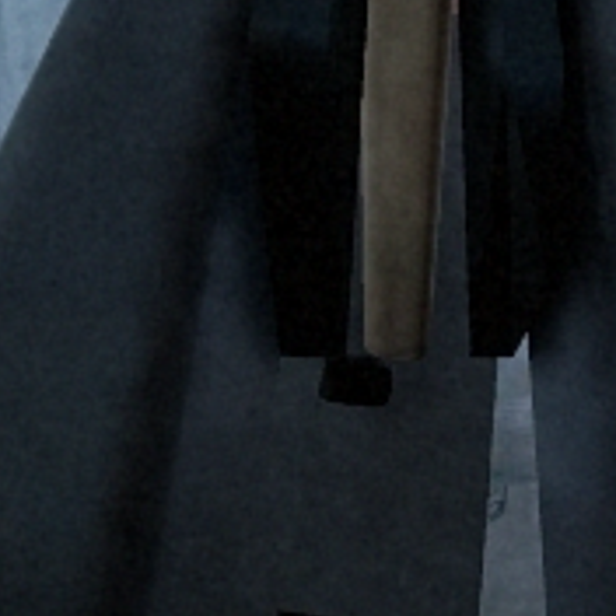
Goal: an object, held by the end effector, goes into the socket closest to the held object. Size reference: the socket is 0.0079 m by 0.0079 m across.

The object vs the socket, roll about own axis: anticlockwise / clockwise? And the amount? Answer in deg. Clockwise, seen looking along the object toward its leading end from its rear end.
Clockwise, 2°

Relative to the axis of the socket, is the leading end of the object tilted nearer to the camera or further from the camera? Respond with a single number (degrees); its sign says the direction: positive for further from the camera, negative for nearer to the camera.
13

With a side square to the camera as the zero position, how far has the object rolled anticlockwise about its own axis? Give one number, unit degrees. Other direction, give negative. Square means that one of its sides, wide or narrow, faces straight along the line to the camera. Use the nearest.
-7

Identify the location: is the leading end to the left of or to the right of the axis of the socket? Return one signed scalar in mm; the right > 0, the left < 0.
4.5

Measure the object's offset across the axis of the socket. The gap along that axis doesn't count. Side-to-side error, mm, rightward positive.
4.5 mm

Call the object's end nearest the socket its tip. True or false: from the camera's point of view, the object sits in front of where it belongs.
False

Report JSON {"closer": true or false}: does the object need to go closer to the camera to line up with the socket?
{"closer": true}

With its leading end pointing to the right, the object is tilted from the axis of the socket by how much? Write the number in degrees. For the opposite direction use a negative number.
0
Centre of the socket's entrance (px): (356, 379)
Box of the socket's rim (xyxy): [315, 351, 396, 408]
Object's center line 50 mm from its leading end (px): (407, 39)
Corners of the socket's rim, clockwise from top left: (327, 351), (396, 358), (387, 408), (315, 400)
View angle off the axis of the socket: 40°
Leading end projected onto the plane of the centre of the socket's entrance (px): (397, 366)
